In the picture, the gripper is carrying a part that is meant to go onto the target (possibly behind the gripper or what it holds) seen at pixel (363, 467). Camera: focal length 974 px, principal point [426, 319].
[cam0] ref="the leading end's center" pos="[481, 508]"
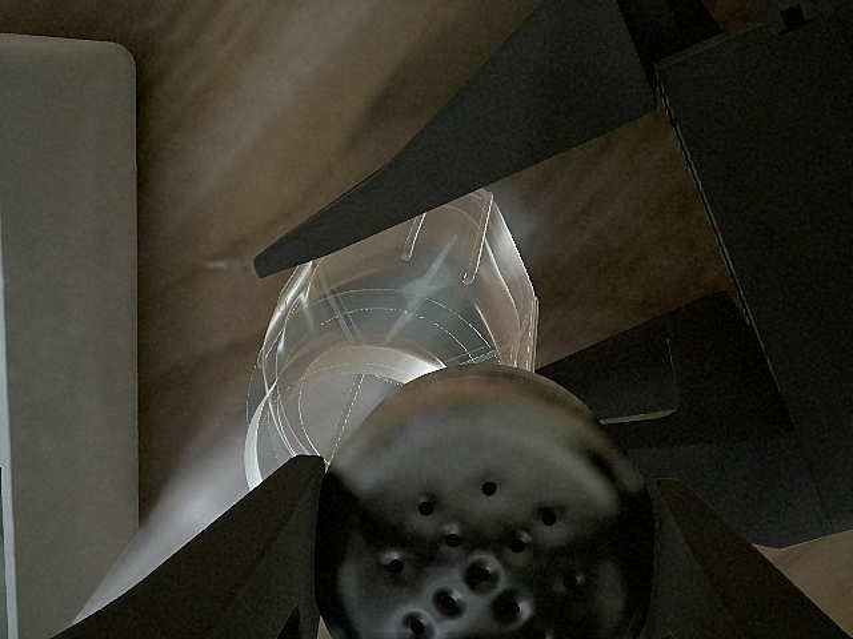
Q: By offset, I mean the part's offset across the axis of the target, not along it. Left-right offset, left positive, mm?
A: -14.7 mm

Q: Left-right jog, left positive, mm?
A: 14.7 mm

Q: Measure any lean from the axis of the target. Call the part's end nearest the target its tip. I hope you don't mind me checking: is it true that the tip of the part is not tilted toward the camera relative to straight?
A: Yes

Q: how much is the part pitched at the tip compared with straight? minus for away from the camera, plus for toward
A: -11°
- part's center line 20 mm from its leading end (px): [481, 568]
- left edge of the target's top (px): [243, 444]
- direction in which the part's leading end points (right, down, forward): [0.05, -0.09, 0.99]
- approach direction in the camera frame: [0.08, -0.28, 0.96]
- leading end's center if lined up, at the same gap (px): [351, 503]
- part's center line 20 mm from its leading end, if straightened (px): [476, 607]
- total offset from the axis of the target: 1.49 cm
